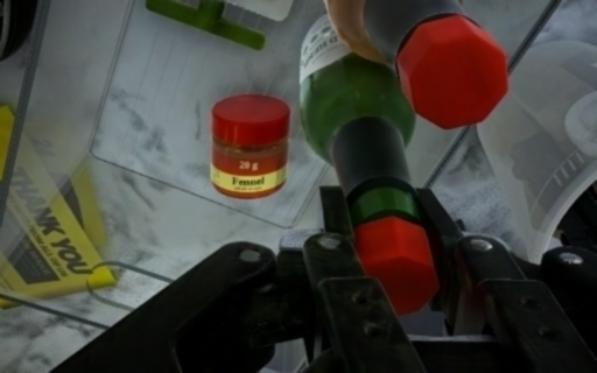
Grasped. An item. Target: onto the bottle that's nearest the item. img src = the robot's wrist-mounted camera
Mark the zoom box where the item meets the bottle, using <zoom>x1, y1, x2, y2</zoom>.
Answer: <zoom>290, 150, 460, 320</zoom>
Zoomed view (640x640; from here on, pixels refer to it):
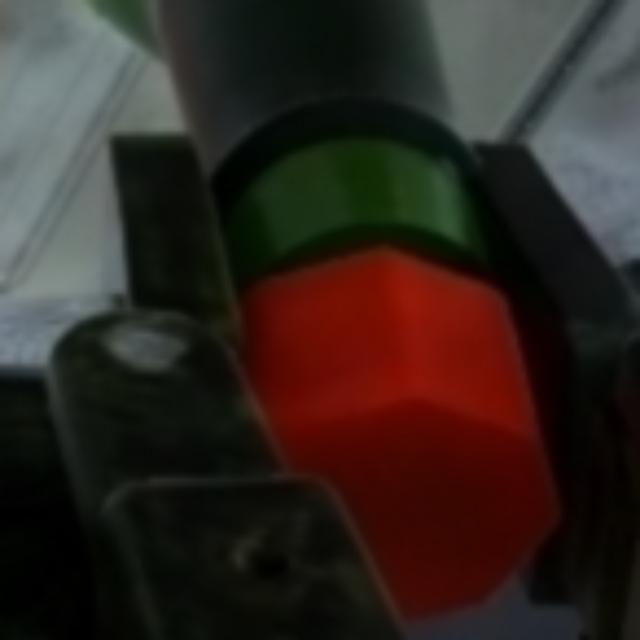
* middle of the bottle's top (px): [369, 332]
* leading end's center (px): [359, 376]
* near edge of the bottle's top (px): [344, 225]
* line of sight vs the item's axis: 44°
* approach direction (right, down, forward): [0.00, -0.52, 0.85]
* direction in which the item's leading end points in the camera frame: [-0.02, -0.59, 0.81]

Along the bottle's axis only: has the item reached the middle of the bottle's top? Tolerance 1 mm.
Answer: no
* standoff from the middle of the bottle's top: 4.1 mm
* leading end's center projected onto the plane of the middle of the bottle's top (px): [351, 342]
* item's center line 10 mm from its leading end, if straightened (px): [380, 466]

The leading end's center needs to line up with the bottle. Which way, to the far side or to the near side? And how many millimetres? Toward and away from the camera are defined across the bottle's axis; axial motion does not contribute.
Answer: 0.5 mm to the near side

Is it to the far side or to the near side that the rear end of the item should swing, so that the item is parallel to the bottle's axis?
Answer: near side

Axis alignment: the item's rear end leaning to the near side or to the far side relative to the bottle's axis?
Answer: far side
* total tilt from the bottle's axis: 5°
